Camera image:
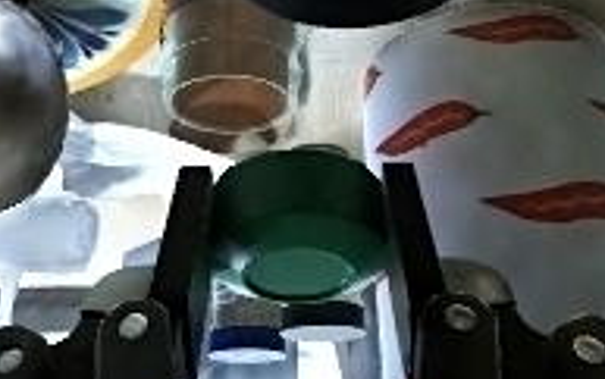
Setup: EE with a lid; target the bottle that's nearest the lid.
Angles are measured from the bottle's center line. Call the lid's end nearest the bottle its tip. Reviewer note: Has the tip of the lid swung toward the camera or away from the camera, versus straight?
The tip has swung 11.8° away from the camera.
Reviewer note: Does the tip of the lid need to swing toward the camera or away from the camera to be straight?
The tip needs to swing 11.8° toward the camera.
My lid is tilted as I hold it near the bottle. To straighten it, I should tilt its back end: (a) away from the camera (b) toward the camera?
a
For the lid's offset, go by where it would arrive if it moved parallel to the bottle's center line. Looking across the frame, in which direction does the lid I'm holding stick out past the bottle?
To the right.
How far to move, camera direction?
6.5 mm away from the camera.
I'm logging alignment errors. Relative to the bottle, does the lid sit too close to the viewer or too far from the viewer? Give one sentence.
It sits too close to the viewer.
